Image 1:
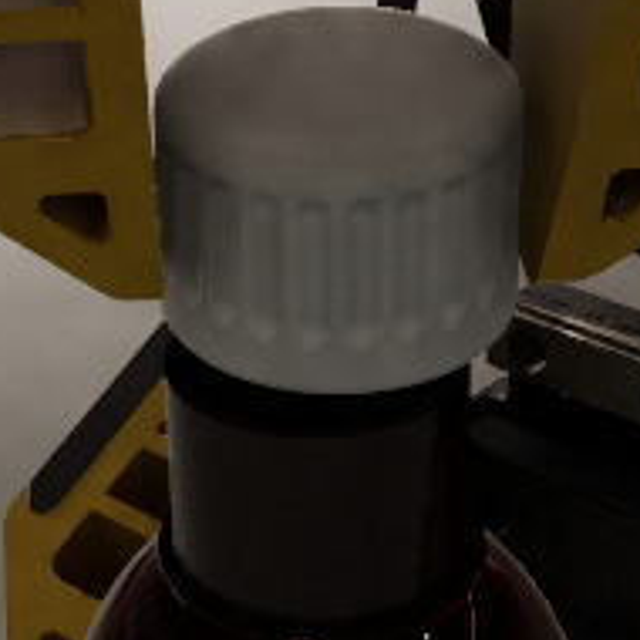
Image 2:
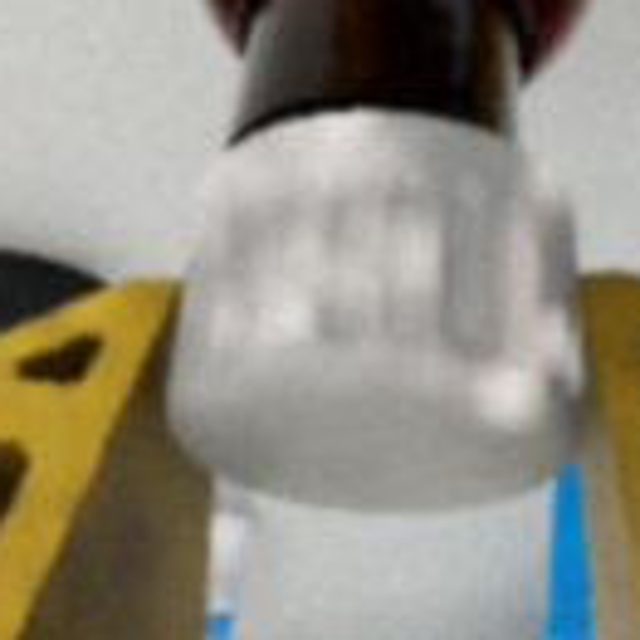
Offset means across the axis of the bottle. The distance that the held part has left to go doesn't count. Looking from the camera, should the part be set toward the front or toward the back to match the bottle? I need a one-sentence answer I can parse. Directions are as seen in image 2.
It should be set toward the back.
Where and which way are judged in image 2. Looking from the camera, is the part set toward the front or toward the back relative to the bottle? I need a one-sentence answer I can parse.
It is set toward the front.
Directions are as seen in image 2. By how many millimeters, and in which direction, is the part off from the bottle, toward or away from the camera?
3.0 mm toward the camera
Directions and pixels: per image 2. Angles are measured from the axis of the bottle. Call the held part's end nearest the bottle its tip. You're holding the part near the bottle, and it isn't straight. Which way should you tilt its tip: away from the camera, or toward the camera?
away
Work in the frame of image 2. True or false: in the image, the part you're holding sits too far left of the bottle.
False
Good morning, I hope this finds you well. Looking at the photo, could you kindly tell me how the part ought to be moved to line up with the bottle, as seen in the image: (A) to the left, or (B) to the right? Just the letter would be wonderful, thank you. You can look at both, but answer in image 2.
A
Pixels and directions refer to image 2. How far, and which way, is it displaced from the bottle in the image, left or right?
1.6 mm right
